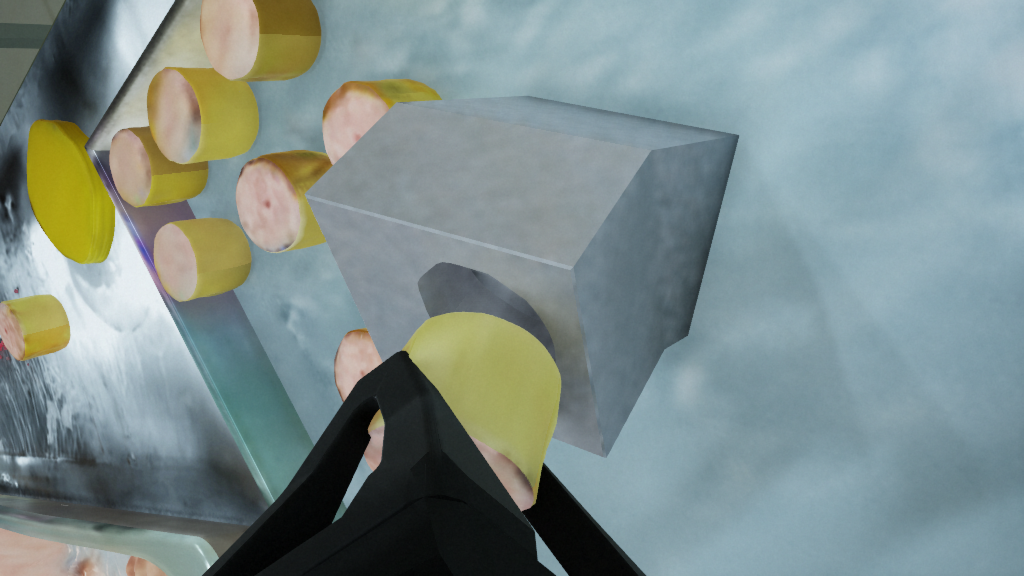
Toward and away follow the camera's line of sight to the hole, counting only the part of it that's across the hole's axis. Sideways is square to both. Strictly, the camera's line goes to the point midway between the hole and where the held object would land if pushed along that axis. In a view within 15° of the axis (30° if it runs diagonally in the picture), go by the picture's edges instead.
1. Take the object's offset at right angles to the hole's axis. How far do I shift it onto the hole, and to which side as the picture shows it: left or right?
4.8 mm to the left

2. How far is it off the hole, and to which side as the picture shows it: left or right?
4.8 mm to the right

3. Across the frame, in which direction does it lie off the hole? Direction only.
right

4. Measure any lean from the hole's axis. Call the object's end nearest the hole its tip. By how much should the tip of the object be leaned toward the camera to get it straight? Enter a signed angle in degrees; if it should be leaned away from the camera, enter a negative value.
8.5°

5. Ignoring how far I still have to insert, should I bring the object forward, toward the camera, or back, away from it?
I should bring it back.

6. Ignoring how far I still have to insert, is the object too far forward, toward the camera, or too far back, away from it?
It's too far forward.

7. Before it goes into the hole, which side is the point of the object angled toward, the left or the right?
It's angled toward the left.

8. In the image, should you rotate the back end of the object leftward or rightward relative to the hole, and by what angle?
Leftward, 12.3°
